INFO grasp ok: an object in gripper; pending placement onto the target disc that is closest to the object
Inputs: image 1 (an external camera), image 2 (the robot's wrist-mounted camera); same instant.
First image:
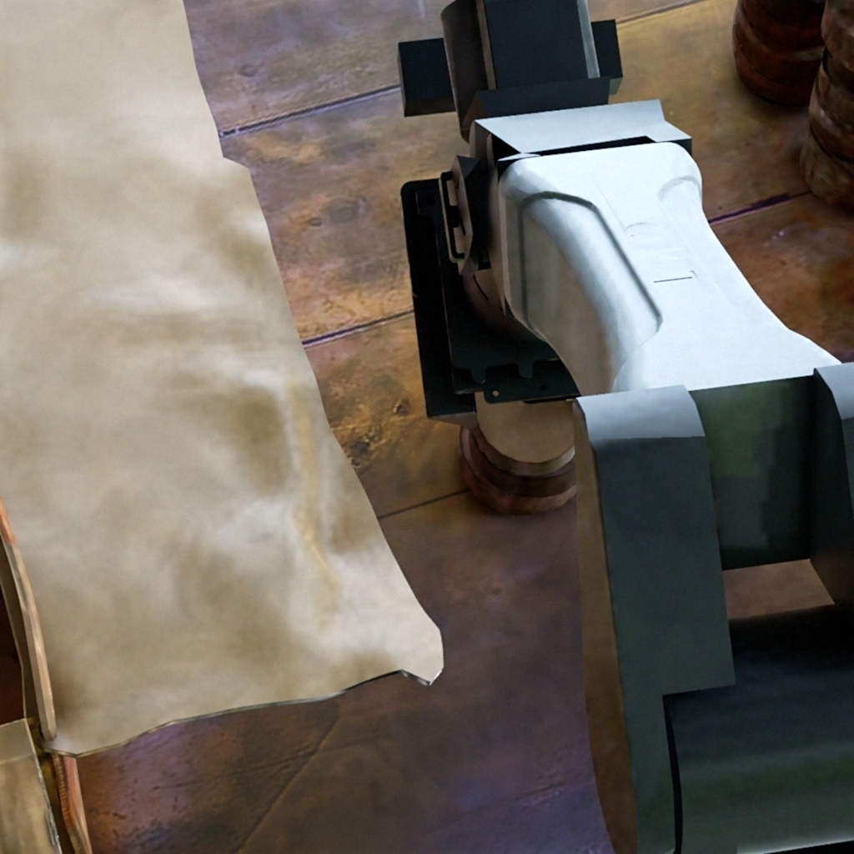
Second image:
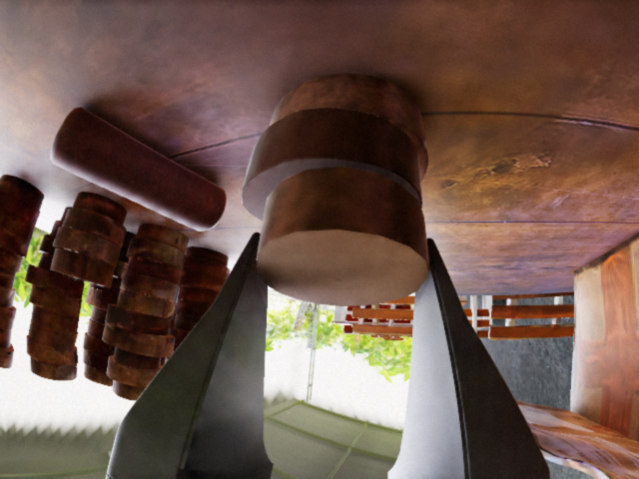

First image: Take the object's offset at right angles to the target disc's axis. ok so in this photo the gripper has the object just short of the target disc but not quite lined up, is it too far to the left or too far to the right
too far to the left
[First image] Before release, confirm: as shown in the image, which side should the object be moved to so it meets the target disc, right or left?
Right
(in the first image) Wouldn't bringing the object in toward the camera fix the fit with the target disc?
No
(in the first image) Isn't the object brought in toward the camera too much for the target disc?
Yes
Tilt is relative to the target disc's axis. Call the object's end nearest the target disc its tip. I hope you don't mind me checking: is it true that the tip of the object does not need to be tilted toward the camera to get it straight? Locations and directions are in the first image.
No
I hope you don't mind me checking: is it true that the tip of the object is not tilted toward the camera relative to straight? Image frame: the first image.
Yes
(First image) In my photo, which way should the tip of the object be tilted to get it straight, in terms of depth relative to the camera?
Toward the camera
